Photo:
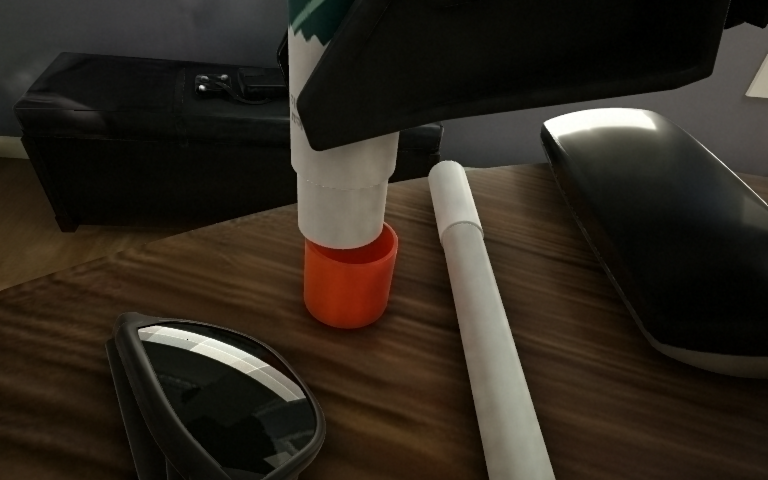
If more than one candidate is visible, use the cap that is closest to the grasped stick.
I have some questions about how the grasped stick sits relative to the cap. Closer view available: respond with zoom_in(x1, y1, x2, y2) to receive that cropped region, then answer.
zoom_in(160, 0, 520, 360)
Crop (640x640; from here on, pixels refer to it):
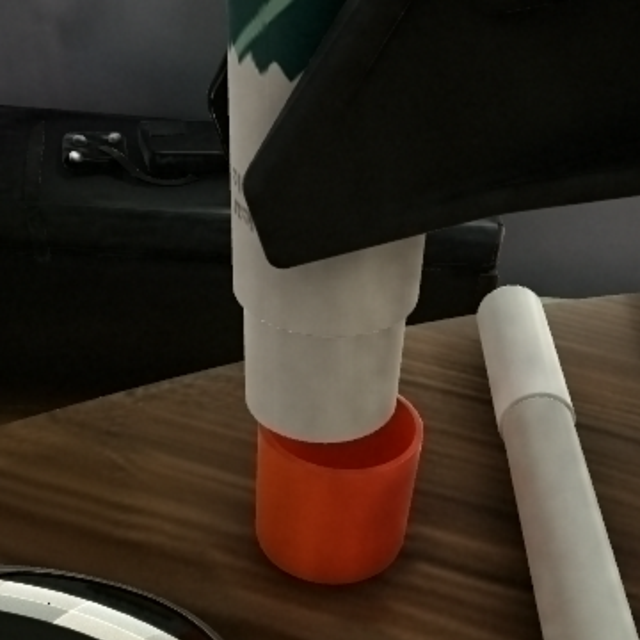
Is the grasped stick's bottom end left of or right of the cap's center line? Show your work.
Lower end at (321, 395), cap at (341, 421)
Gap along the axis ≈ 5.3 mm
Pushed straight in, it lands at (319, 422)
Its miss has a component of 22.6 px left
Scale that way ≈ 6.24 px/mm
Offset = 22.6 / 6.24 = 3.6 mm
Answer: left
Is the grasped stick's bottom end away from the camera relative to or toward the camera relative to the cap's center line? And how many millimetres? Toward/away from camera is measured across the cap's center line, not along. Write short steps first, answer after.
Lower end at (321, 395), cap at (341, 421)
Gap along the axis ≈ 5.3 mm
Pushed straight in, it lands at (319, 422)
Its miss has a component of 3.2 px toward the camera
Scale that way ≈ 3.74 px/mm
Offset = 3.2 / 3.74 = 0.9 mm
Answer: toward, 0.9 mm
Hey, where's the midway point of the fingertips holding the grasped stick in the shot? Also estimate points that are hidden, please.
(237, 176)
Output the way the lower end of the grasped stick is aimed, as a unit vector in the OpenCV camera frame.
[-0.09, 0.79, 0.61]
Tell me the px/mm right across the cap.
6.2
